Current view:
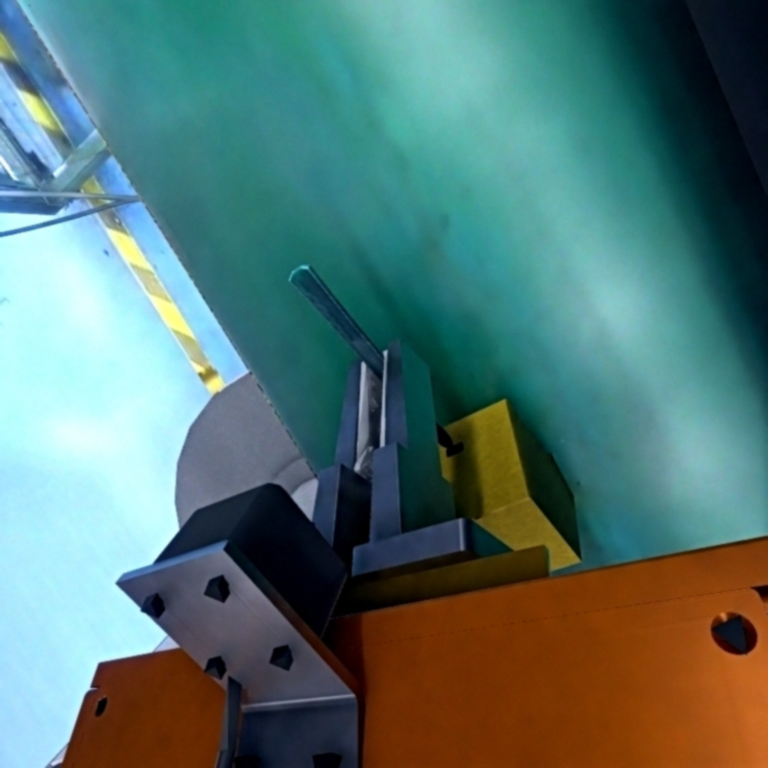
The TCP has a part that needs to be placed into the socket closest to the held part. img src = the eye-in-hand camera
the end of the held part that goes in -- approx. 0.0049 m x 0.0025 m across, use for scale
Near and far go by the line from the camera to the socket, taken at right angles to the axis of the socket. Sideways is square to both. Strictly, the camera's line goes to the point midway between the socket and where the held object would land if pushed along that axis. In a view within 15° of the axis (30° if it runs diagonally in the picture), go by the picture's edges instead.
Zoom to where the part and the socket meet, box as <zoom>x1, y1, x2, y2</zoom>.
<zoom>410, 410, 510, 510</zoom>
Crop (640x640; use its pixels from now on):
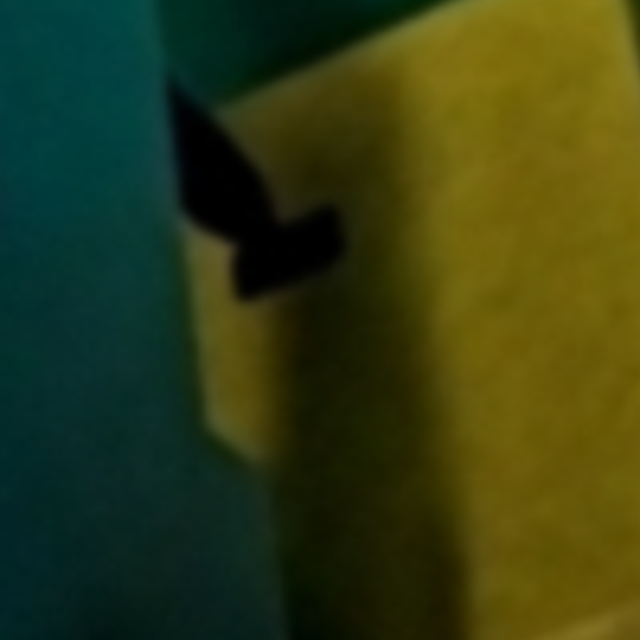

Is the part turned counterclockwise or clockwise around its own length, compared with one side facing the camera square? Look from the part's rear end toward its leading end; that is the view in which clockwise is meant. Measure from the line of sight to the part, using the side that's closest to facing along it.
Clockwise

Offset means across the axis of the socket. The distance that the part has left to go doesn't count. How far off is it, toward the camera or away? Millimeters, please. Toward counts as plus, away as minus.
-1.5 mm

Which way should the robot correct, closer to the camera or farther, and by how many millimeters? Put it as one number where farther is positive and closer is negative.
-1.5 mm

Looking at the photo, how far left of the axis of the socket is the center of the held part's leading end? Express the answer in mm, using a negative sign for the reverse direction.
0.4

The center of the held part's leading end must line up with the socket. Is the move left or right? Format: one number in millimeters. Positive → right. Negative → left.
0.4
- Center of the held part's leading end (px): (267, 244)
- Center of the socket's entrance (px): (286, 254)
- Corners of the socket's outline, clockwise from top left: (229, 249), (337, 201), (345, 260), (235, 308)
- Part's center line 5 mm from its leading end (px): (220, 190)
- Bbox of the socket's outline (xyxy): [229, 201, 345, 308]
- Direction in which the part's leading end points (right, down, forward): [0.57, 0.65, 0.51]
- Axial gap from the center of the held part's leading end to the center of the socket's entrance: 0.0 mm
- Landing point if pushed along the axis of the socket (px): (268, 245)
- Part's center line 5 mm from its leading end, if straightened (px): (220, 190)
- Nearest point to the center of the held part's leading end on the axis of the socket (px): (286, 254)
